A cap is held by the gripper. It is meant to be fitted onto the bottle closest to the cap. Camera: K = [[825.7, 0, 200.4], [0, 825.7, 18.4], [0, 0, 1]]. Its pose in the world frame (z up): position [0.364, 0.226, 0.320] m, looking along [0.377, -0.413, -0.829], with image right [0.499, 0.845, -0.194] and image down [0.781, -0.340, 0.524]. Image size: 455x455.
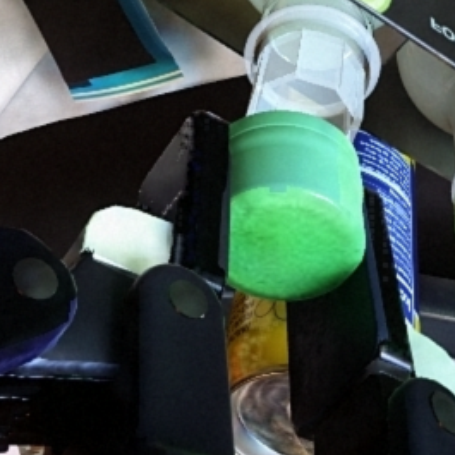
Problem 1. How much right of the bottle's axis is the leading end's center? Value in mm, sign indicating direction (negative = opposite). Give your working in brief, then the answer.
Leading end at [281, 170], bottle at [302, 120]
Gap along the axis ≈ 11.0 mm
Pushed straight on, it lands at [288, 128]
Its miss has a component of 12.5 px left
Scale that way ≈ 5.67 px/mm
Offset = 12.5 / 5.67 = 2.2 mm
=> -2.2
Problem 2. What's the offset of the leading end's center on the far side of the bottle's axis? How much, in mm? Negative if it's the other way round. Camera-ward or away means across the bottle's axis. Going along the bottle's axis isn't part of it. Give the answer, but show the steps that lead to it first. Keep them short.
Leading end at [281, 170], bottle at [302, 120]
Gap along the axis ≈ 11.0 mm
Pushed straight on, it lands at [288, 128]
Its miss has a component of 10.9 px away from the camera
Scale that way ≈ 4.37 px/mm
Offset = 10.9 / 4.37 = 2.5 mm
=> 2.5
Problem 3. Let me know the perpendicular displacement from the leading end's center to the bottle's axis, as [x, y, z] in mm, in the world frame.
[-0.8, 3.2, 0.0]
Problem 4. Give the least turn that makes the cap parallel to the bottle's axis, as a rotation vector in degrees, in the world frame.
[6, -3, 0]
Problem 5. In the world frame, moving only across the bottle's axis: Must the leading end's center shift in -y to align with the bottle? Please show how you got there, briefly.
Move right ≈ 2.2 mm, along [0.56, 0.83, 0.00]
Move away from the camera ≈ -2.5 mm, along [0.83, -0.56, 0.00]
y: 2.2 × 0.83 + -2.5 × -0.56 = 3.2 mm
=> no
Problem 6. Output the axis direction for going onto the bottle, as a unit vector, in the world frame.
[0.00, 0.00, -1.00]
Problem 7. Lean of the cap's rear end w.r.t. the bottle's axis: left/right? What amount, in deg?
7° right
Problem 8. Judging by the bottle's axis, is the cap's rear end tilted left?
no
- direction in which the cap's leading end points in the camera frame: [0.08, -0.53, 0.84]
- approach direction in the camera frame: [0.19, -0.52, 0.83]
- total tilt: 7°
